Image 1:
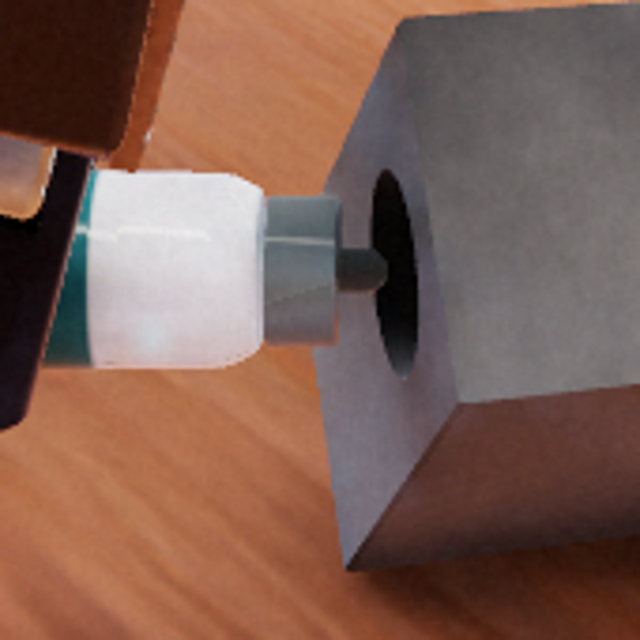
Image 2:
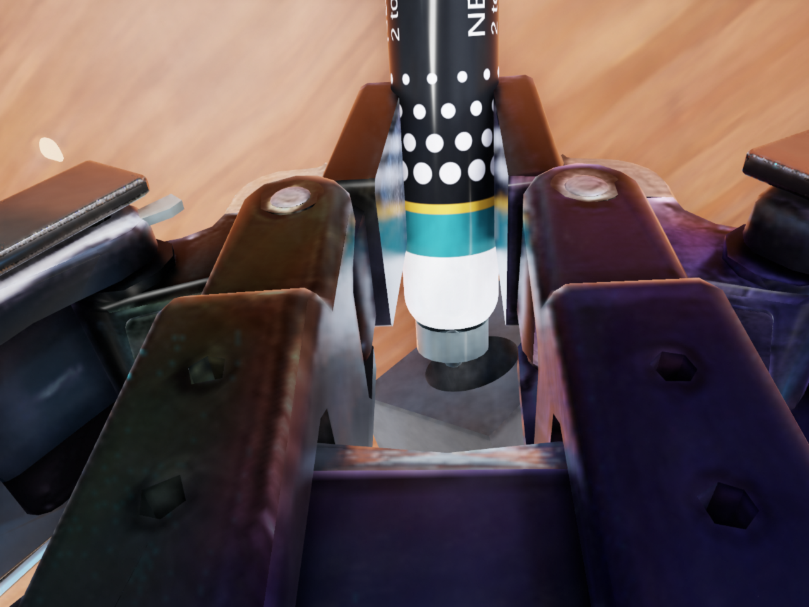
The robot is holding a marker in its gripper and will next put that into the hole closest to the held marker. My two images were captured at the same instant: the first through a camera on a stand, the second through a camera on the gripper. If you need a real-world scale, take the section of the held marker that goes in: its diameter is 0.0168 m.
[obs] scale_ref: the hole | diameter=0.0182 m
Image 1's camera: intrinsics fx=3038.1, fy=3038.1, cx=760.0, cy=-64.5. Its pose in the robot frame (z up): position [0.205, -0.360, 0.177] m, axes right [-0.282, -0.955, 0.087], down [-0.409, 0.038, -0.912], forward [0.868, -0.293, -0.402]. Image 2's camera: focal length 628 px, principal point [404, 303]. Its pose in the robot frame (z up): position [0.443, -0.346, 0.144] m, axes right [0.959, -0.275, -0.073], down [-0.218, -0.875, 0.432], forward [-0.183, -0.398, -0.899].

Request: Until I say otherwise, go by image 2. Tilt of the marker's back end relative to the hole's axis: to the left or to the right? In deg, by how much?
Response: Right, 15.5 degrees

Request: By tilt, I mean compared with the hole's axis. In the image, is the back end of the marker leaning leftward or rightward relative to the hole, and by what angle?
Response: Rightward, 15.5°

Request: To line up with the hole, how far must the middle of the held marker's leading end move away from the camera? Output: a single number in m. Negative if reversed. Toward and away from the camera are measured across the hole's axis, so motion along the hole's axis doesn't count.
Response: +0.0016

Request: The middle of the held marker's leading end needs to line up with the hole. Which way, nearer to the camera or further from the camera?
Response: Further

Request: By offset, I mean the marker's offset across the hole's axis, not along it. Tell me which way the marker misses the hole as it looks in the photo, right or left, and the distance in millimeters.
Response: Left, 3.4 millimeters

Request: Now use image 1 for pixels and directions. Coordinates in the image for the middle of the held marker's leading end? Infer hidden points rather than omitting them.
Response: [387, 270]

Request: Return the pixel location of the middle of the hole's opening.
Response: [393, 273]

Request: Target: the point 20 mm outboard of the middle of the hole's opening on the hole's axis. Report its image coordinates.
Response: [162, 296]

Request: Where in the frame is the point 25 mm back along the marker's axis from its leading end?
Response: [91, 269]

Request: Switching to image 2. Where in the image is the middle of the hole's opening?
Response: [471, 362]

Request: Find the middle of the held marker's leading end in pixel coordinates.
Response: [453, 366]

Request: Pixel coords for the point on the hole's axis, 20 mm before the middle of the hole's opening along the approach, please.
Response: [439, 268]

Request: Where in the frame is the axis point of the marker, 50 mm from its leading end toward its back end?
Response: [443, 81]

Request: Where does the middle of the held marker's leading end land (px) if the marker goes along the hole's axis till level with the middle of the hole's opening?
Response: [455, 372]

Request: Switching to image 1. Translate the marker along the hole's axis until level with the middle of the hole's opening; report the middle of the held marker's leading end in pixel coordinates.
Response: [403, 269]
